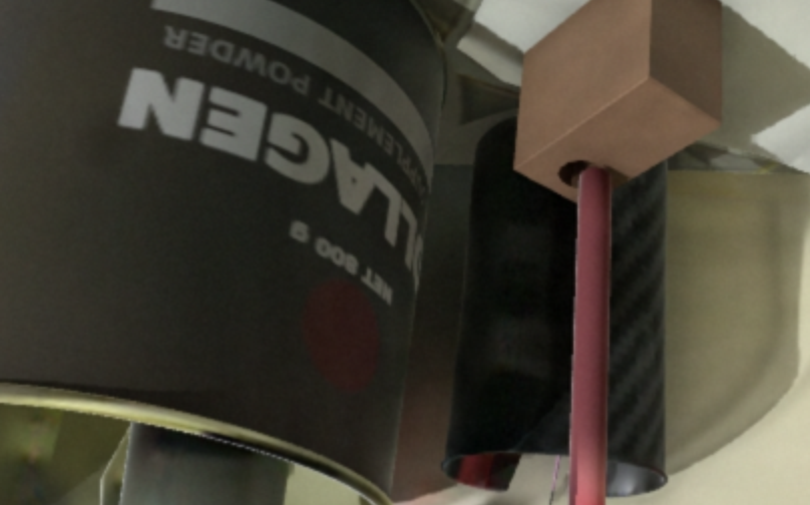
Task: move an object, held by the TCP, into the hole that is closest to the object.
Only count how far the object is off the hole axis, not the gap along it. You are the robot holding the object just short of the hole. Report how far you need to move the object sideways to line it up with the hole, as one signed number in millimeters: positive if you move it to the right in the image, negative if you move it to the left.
-3.6 mm
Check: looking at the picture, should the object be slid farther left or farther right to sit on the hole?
Farther left
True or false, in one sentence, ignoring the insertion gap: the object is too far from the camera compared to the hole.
False, it is not too far from the camera.
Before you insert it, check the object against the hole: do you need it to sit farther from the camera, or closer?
Farther
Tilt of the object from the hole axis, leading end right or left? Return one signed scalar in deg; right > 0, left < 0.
-1
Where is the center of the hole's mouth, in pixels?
x=582, y=174
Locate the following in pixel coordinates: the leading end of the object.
x=595, y=174
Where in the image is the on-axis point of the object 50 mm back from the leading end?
x=591, y=341
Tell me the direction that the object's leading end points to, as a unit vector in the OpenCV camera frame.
[0.04, -0.92, 0.38]
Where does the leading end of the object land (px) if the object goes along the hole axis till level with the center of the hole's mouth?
x=595, y=170
